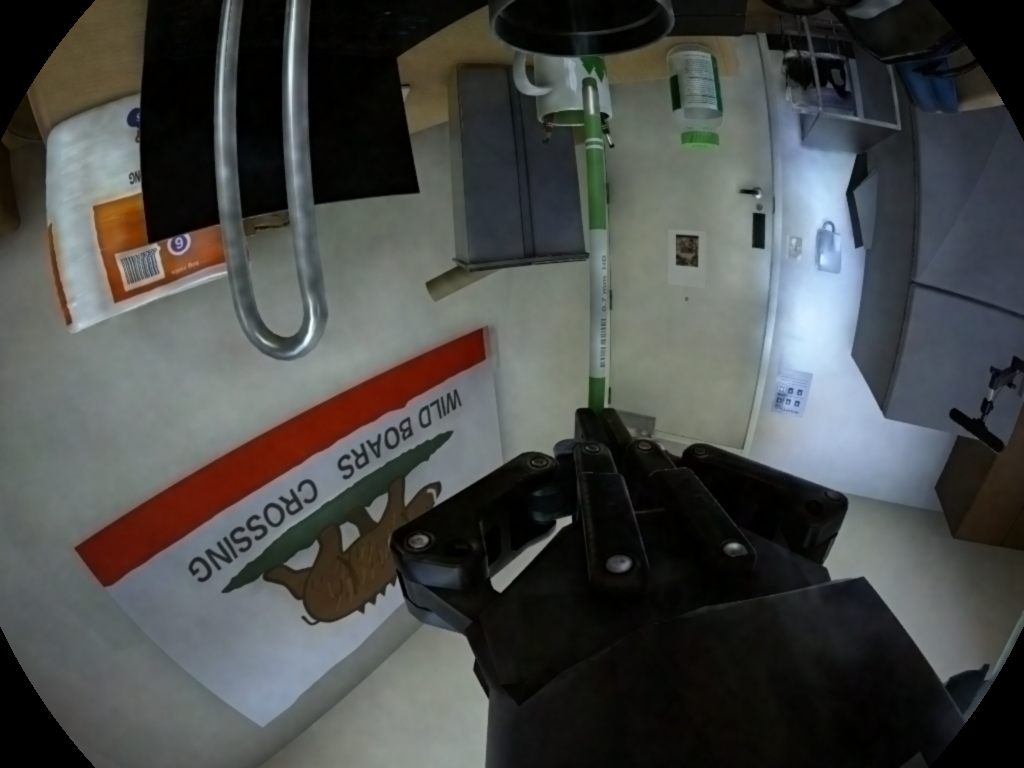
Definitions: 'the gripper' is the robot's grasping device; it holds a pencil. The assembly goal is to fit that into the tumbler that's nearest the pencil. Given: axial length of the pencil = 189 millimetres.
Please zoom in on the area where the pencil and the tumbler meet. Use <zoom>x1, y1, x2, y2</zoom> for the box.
<zoom>430, 0, 760, 330</zoom>
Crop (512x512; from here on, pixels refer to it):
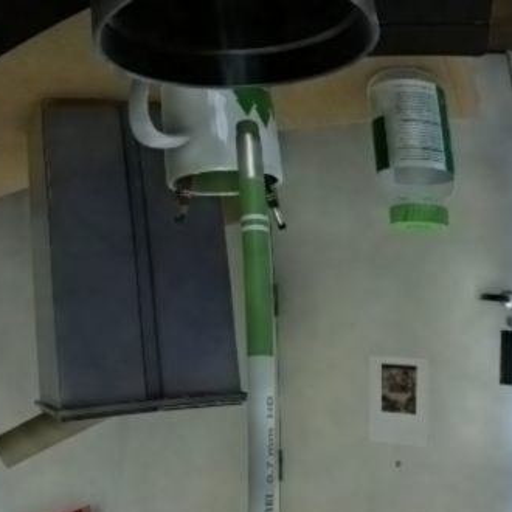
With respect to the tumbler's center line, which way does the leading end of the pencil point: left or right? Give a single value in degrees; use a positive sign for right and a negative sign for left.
1
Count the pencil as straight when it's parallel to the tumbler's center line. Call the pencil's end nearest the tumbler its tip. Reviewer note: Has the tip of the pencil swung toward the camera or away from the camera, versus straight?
The tip has swung 9° away from the camera.
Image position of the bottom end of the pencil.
[246, 123]
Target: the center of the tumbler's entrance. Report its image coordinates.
[236, 41]
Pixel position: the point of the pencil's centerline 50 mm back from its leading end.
[257, 289]
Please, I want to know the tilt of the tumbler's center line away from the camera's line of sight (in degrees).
63°
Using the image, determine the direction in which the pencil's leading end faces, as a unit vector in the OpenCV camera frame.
[-0.03, -0.96, -0.27]
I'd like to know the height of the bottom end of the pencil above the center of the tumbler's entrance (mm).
28.0 mm
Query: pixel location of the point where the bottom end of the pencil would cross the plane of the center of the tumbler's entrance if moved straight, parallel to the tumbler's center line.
[236, 39]
